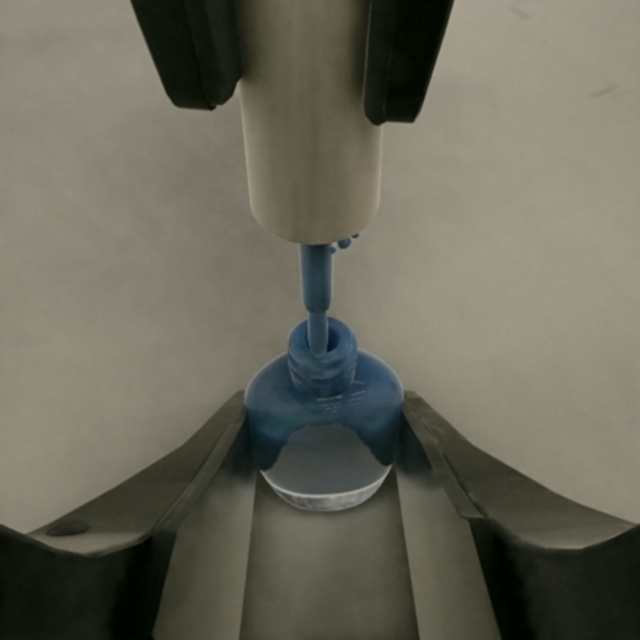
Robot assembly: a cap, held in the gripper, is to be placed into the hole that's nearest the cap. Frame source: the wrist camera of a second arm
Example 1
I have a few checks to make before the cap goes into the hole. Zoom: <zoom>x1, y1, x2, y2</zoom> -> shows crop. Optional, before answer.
<zoom>200, 220, 400, 420</zoom>
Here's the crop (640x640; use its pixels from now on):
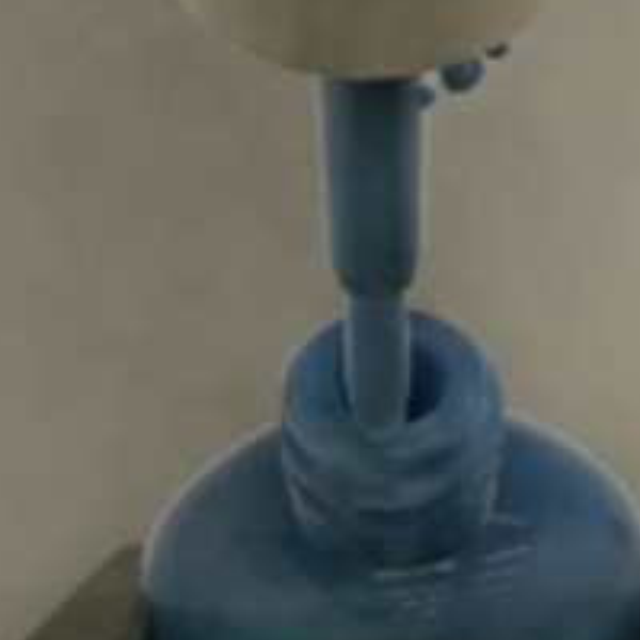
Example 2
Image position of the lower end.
(379, 429)
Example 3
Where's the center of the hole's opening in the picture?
(389, 378)
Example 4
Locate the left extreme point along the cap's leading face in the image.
(353, 430)
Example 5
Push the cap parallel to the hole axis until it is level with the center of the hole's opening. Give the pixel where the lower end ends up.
(380, 448)
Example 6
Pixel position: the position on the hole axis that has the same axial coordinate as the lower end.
(389, 359)
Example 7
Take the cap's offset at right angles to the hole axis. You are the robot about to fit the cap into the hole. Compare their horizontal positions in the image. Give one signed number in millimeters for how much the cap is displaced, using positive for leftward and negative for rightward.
+0.6 mm
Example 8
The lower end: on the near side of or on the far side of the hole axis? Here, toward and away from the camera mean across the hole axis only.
Near side
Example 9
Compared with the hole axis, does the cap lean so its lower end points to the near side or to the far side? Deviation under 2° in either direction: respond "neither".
neither
